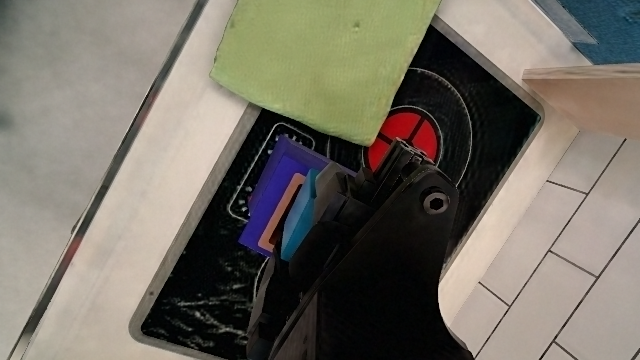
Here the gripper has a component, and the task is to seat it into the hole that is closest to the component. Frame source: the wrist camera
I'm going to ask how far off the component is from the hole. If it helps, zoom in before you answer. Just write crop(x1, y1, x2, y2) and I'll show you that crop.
crop(150, 30, 440, 320)
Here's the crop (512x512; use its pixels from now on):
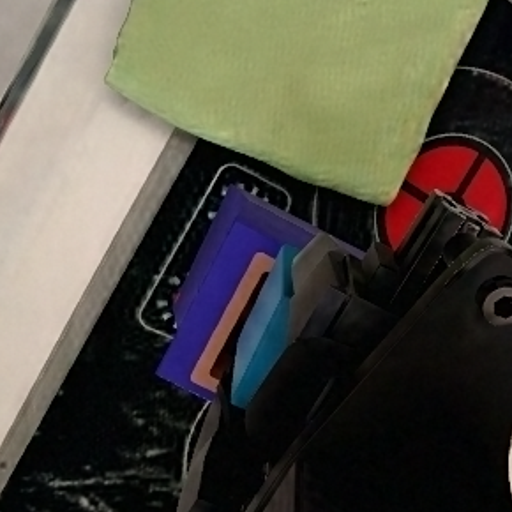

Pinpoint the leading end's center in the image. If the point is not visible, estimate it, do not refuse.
(314, 313)

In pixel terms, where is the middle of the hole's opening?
(292, 352)

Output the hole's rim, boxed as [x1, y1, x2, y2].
[207, 269, 379, 430]

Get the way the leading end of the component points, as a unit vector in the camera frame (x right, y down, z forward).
[-0.03, -0.40, 0.92]

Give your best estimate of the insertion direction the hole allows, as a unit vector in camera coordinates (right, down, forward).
[0.04, -0.26, 0.96]

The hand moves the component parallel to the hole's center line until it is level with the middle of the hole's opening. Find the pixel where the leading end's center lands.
(314, 307)

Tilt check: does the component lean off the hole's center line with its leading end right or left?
left

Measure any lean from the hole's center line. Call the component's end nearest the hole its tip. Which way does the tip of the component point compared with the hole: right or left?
Left

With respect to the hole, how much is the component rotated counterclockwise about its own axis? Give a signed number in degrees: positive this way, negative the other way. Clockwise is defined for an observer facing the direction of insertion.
3.6

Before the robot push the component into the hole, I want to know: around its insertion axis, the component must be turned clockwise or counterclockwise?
Clockwise

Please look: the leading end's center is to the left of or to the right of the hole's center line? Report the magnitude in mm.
5 mm right

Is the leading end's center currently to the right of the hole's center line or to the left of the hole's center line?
right

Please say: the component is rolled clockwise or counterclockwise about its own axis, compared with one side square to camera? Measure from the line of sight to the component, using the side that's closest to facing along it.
clockwise

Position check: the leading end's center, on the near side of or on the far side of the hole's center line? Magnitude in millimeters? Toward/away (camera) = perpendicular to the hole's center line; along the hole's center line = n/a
13 mm to the near side

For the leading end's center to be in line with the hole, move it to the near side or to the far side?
far side

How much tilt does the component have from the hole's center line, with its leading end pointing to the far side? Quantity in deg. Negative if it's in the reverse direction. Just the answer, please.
-8.0

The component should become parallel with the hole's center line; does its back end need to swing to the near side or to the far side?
near side
